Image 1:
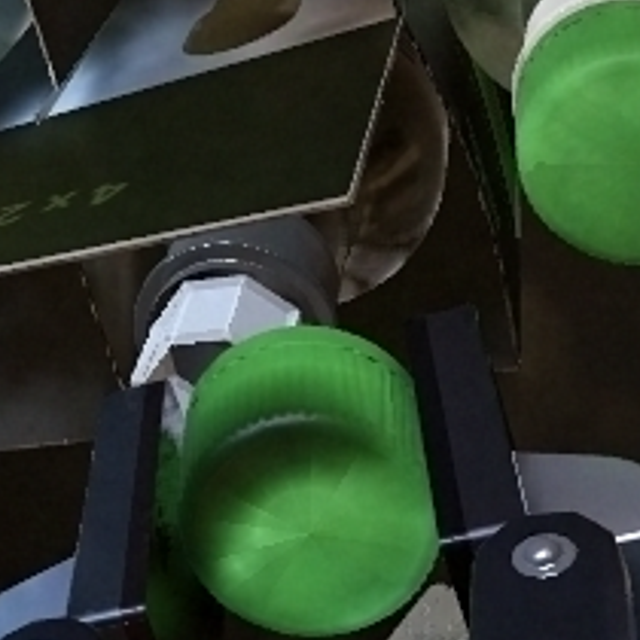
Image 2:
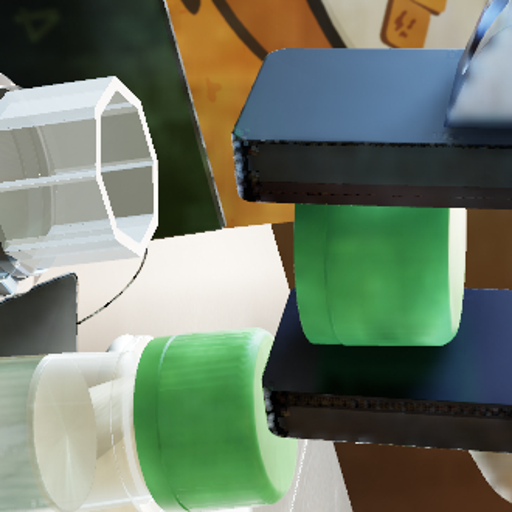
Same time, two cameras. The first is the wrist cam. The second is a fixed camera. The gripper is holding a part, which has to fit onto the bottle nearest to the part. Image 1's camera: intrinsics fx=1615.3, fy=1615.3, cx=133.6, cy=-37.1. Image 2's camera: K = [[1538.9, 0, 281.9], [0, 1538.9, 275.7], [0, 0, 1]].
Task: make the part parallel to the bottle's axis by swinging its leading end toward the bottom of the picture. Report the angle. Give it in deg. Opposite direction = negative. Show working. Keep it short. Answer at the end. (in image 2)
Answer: Leading end at x=313, y=234
10 mm back along its center line: x=397, y=236
If it were straight, that would be at x=396, y=225
The difference has a component of 11.1 px toward the bottom of the picture
At about 8.55 px/mm, that's 11.1 / 8.55 = 1.3 mm
Its rear end leans asin(1.3 / 10) = 7° that way, so its leading end points toward the top of the picture
Answer: 7

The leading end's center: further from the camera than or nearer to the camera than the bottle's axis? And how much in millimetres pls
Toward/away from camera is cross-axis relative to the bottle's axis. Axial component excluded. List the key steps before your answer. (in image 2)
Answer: Image 2: leading end at x=313, y=234, bottle at x=128, y=167
Image 1: leading end at x=306, y=433, bottle at x=214, y=403
Let g be the gap along the axis, d the offset away from image 2's camera, and s the offset downward in image 2
s ≈ 10.5 mm
In image 2 it looks 20.5 mm out along the axis: 0.94 g + 0.35 d - 0.01 s = 20.5
In image 1 it looks -0.2 mm out along the axis: 0.57 g - 0.82 d - 0.02 s = -0.2
Solving: g = 17.4 mm, d = 12.1 mm
Answer: Further, 12.1 mm

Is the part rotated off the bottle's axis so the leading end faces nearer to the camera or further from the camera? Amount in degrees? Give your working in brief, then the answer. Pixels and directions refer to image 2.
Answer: If it were straight, the part would be seen about 76° from end-on
It's seen about 80° from end-on
Its rear end leans 80 - 76 = 4° further from the camera, so its leading end points nearer to the camera
Answer: Nearer, 4°
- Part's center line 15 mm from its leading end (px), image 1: x=309, y=520
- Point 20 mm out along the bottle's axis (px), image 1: x=181, y=506
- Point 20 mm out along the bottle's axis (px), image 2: x=298, y=144
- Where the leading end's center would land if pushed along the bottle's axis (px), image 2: x=174, y=251
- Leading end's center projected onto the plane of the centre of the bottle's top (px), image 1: x=325, y=346

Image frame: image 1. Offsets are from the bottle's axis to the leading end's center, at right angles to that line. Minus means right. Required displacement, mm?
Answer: 10.7 mm
